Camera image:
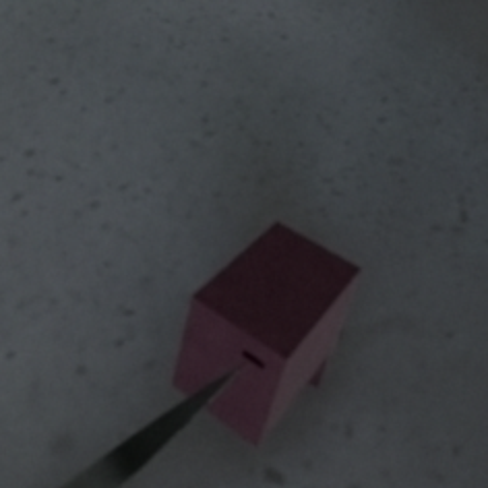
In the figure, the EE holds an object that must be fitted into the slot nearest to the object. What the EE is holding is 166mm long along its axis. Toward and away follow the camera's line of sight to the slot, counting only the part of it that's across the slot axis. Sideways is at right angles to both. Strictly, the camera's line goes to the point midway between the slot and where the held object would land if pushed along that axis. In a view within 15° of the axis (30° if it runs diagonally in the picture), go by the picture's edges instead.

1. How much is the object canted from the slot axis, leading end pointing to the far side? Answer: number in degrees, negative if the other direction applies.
-11
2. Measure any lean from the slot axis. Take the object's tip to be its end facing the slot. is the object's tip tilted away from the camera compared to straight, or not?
no
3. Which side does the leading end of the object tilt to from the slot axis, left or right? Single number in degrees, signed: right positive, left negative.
8
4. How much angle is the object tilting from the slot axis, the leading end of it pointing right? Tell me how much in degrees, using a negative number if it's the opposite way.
8
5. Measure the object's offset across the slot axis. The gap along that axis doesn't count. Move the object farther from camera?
Yes
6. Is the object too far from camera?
No
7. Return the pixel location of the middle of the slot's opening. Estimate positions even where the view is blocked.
(253, 358)
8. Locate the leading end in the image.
(246, 362)
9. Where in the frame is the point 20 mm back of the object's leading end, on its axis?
(163, 428)
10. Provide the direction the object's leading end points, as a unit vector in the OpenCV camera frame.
[0.73, -0.32, 0.61]
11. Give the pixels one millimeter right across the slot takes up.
5.5
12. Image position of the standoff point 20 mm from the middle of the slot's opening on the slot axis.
(193, 426)
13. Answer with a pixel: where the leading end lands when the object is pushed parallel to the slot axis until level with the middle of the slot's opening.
(260, 346)
